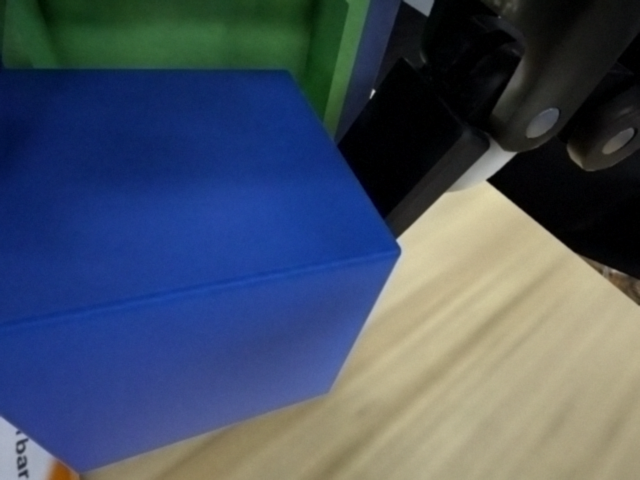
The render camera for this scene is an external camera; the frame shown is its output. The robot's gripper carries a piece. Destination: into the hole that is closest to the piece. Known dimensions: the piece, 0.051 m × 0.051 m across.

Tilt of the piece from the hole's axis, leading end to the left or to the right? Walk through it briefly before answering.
Leading end at [173, 174]
50 mm back along its center line: [213, 376]
If it were straight, that would be at [199, 388]
The difference has a component of 16.9 px to the right
At about 6.61 px/mm, that's 16.9 / 6.61 = 2.6 mm
Its back end leans asin(2.6 / 50) = 3° that way, so its leading end points to the left
Answer: left
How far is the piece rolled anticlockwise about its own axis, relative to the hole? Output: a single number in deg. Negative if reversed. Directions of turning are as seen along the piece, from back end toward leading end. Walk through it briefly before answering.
Across its leading end, its midline runs from [44, 186] to [277, 165]
Matched to the hole, that would run from [45, 187] to [278, 163]
So it's rolled about 1° clockwise
Answer: -1
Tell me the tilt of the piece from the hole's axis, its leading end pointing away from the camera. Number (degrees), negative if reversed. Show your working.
Leading end at [173, 174]
50 mm back along its center line: [213, 376]
If it were straight, that would be at [199, 388]
The difference has a component of 7.2 px nearer to the camera
At about 1.96 px/mm, that's 7.2 / 1.96 = 3.7 mm
Its back end leans asin(3.7 / 50) = 4° that way, so its leading end points further from the camera
Answer: 4
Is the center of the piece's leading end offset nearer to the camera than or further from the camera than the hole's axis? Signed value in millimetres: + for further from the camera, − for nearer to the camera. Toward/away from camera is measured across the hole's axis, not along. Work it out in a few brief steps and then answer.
Leading end at [173, 174], hole at [205, 127]
Gap along the axis ≈ 3.6 mm
Pushed straight in, it lands at [171, 163]
Its miss has a component of 33.2 px further from the camera
Scale that way ≈ 3.44 px/mm
Offset = 33.2 / 3.44 = 9.7 mm
Answer: 9.7
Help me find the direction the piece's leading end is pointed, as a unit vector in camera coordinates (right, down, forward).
[-0.35, -0.73, 0.58]
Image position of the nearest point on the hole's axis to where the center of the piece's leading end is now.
[207, 138]
